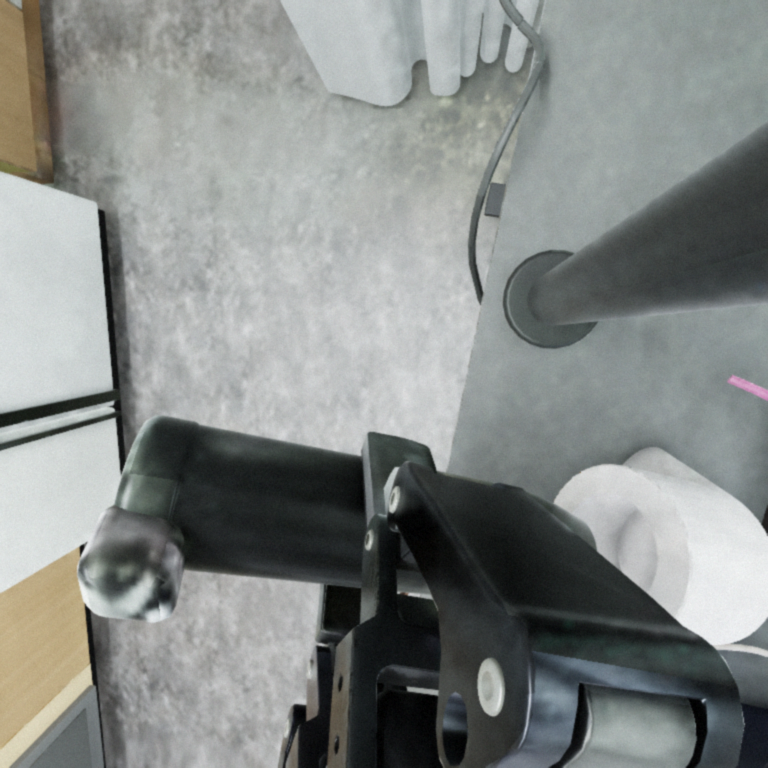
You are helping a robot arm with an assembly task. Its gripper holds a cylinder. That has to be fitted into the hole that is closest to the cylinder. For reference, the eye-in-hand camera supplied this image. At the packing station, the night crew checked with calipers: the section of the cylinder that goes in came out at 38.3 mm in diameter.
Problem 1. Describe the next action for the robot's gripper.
Swing the cylinder's back end 7° toward the camera, pivoting on its leading end. Shift the cylinder 2.2 mm up in the image. Then slide it straight in.
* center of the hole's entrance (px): (606, 548)
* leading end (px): (574, 551)
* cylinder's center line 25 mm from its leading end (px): (516, 543)
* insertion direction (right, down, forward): [0.89, 0.22, 0.40]
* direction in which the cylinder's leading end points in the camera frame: [0.93, 0.22, 0.29]
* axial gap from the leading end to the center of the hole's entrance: 17.1 mm
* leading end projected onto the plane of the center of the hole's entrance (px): (607, 555)
